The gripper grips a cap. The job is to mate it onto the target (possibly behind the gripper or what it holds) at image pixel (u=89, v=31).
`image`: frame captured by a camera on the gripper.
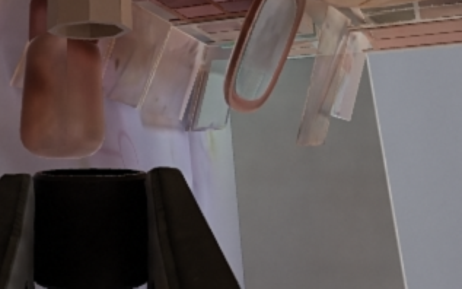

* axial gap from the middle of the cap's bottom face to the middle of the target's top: 23.7 mm
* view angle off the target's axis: 77°

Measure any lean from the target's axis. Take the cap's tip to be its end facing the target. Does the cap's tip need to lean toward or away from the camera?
It needs to lean away from the camera.

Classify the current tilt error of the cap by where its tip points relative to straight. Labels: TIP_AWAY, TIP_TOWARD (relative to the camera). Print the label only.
TIP_TOWARD
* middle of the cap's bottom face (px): [90, 172]
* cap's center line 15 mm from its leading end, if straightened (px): [91, 272]
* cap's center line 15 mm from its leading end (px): [91, 271]
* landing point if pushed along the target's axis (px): [89, 32]
